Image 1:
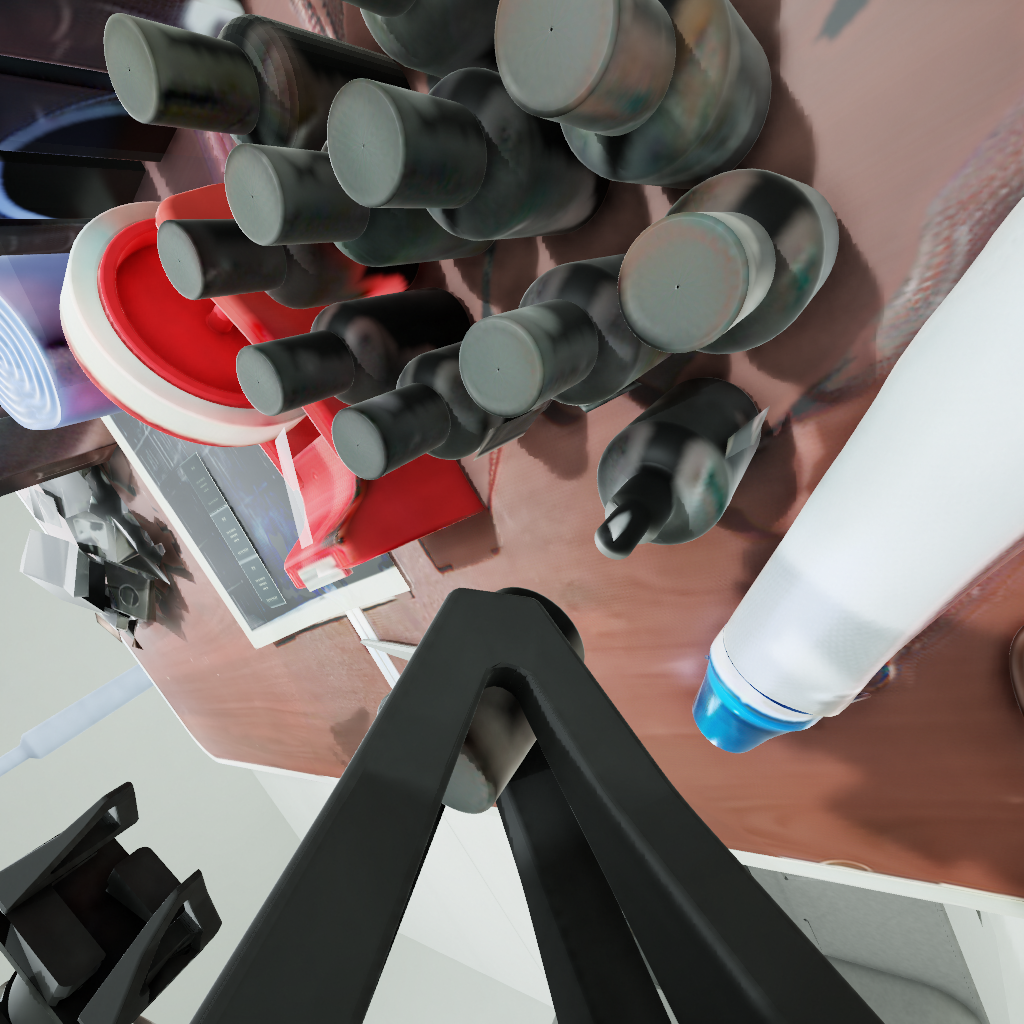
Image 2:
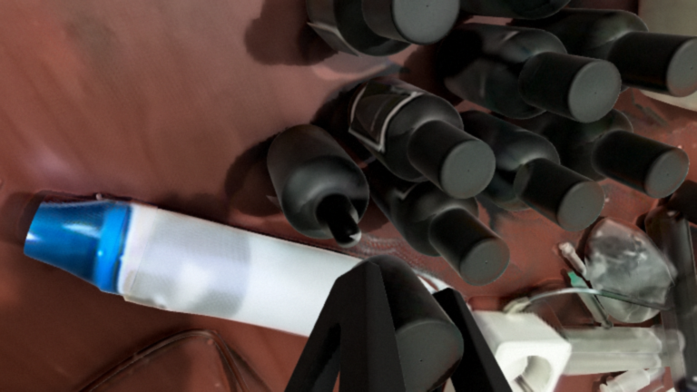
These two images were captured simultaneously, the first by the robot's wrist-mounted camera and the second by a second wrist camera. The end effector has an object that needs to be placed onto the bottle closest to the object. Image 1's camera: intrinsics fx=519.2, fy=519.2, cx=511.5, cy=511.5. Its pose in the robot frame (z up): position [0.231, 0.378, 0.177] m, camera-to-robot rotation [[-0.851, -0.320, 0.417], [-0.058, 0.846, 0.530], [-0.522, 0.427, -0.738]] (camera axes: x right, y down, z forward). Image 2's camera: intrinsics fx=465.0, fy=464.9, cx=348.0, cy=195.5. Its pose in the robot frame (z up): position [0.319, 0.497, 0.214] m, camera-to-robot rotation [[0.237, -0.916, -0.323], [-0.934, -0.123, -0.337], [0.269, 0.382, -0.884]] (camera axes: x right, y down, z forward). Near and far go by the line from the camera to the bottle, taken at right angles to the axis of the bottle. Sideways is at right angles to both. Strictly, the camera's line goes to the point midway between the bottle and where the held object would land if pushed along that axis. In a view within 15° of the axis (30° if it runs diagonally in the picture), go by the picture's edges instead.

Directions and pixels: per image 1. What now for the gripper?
Shift the object 2 mm to the near side. Then guide it straight on.

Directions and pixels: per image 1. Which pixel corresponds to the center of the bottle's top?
(613,542)

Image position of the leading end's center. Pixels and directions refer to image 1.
(532,635)

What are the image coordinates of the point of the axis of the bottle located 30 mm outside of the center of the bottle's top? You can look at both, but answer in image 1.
(550,620)

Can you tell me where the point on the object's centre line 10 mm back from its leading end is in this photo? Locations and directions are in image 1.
(502,671)

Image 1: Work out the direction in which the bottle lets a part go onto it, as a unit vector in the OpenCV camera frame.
[0.52, -0.43, 0.74]

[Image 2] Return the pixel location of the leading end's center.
(376,287)

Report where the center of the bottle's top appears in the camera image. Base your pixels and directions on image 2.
(348,235)

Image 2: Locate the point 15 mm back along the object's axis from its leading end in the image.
(397,322)

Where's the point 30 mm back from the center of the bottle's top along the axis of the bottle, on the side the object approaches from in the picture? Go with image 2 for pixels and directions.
(377,285)

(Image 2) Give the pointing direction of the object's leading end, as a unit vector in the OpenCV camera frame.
[-0.28, -0.37, 0.88]

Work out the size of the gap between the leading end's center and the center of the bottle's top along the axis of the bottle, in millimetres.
33 mm

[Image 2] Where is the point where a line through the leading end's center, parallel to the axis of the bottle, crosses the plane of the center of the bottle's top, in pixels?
(344,231)

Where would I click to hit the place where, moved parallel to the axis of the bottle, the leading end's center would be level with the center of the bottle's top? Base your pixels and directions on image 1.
(605,546)
